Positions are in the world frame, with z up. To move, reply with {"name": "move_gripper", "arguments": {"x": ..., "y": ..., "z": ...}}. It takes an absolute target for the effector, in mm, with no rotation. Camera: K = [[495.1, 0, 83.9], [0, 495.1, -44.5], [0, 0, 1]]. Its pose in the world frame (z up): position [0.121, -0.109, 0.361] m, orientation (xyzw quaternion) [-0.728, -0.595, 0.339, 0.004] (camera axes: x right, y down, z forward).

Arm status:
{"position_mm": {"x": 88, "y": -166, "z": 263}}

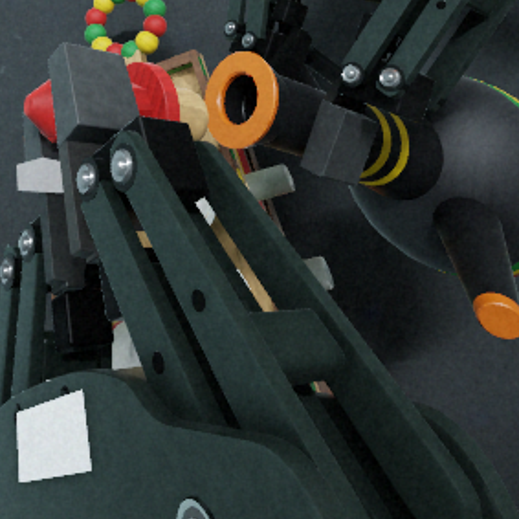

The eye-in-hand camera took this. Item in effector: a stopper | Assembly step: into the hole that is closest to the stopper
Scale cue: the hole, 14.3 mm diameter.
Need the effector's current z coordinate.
263 mm

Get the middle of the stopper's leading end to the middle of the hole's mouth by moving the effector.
{"name": "move_gripper", "arguments": {"x": 80, "y": -158, "z": 241}}

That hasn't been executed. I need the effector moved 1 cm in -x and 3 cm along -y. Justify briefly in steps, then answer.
Now at {"x": 88, "y": -166, "z": 263}
Move by {"x": -10, "y": -30, "z": 0}
x: 88 - 10 = 78
y: -166 - 30 = -196
z: 263 + 0 = 263
=> {"name": "move_gripper", "arguments": {"x": 78, "y": -196, "z": 263}}
